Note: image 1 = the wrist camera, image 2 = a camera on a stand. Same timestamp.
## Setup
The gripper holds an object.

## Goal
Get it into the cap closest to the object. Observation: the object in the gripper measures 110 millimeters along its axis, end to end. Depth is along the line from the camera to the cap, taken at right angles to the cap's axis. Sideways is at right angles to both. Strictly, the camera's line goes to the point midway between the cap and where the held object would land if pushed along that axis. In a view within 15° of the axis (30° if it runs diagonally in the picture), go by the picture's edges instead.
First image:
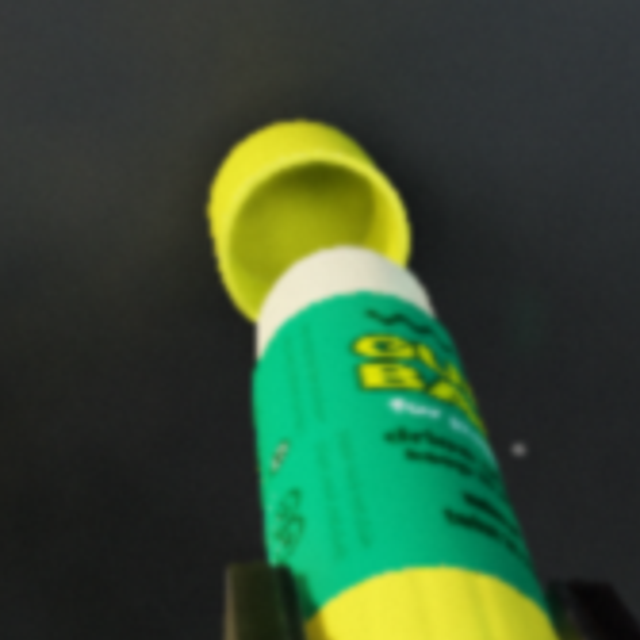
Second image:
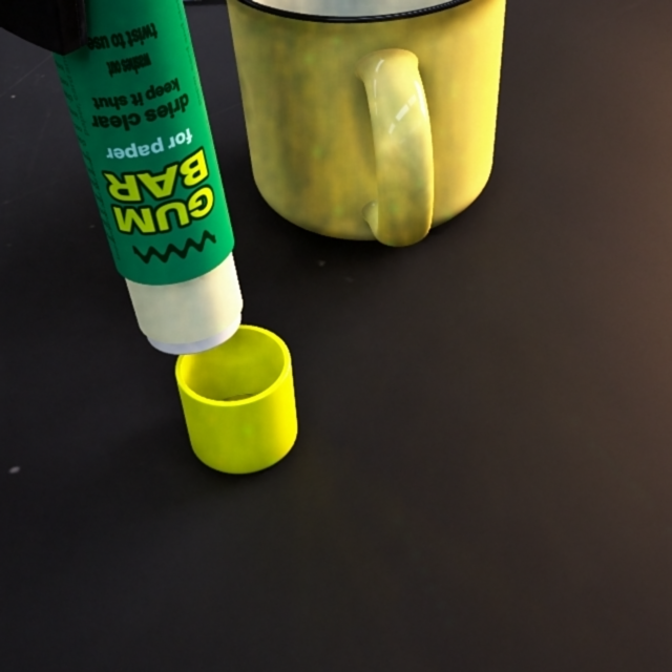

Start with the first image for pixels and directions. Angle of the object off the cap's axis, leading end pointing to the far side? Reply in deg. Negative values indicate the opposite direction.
-5

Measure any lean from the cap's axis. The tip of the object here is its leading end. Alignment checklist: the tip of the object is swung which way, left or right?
right

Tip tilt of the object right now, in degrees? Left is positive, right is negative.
-5°

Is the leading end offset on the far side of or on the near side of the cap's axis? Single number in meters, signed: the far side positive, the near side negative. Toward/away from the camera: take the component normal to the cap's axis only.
+0.0090

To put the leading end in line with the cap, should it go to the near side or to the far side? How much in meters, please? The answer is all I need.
0.0090 m to the near side
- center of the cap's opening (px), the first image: (313, 248)
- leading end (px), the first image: (341, 320)
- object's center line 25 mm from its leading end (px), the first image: (357, 392)
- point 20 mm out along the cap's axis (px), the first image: (329, 282)
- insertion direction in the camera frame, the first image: [-0.03, -0.43, 0.90]
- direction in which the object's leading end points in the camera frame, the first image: [0.01, -0.53, 0.85]
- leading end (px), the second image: (194, 326)
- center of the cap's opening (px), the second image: (232, 363)
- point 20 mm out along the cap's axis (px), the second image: (223, 307)
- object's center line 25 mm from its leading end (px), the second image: (173, 245)
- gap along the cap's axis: 0.0118 m
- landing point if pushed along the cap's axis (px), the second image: (200, 359)
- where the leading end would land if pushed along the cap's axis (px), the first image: (331, 299)
